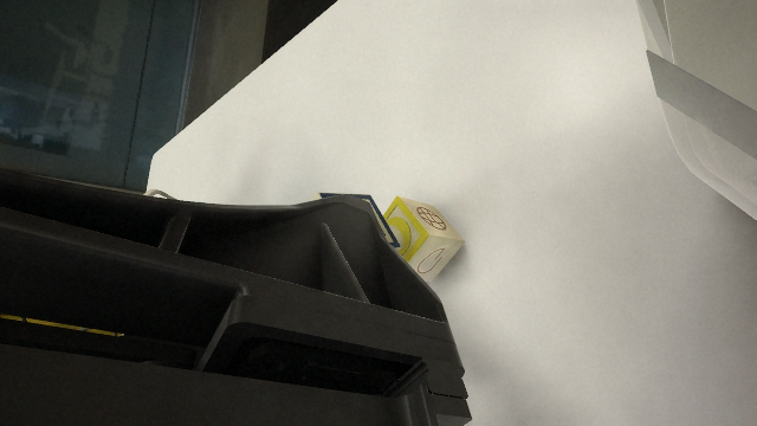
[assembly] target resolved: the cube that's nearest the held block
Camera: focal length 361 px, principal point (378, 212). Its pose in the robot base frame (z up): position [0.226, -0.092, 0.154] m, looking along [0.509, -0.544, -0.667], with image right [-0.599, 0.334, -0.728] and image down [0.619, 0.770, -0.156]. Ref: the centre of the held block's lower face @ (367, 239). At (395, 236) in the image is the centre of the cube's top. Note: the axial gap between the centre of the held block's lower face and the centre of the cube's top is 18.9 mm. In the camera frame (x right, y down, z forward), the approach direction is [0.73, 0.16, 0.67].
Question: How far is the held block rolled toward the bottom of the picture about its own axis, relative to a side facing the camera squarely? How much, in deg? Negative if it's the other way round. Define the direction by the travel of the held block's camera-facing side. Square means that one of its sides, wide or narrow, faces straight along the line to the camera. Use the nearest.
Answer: -32
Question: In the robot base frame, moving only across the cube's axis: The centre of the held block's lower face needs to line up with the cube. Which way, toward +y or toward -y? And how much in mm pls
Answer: -y, 3.7 mm
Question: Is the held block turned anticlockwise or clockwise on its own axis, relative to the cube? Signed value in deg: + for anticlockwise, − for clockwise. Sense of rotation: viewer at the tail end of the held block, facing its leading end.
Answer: -12
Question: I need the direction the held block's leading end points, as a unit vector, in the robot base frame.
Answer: [-0.04, -0.18, -0.98]
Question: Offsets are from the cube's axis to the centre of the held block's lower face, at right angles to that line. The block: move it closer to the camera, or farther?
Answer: Farther
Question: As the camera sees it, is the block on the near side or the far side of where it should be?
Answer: the near side
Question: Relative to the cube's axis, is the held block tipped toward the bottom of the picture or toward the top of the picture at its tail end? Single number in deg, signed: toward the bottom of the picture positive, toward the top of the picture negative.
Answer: 9
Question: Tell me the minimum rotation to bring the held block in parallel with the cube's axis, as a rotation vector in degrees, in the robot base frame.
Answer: [10, -2, 0]
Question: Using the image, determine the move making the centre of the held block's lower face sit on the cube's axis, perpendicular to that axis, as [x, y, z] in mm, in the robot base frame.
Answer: [-0.7, -3.7, 0.0]
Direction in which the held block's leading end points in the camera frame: [0.68, -0.01, 0.73]
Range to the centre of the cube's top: 17.5 cm
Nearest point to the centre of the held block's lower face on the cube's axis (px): (365, 232)
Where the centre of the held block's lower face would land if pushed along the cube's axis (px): (396, 243)
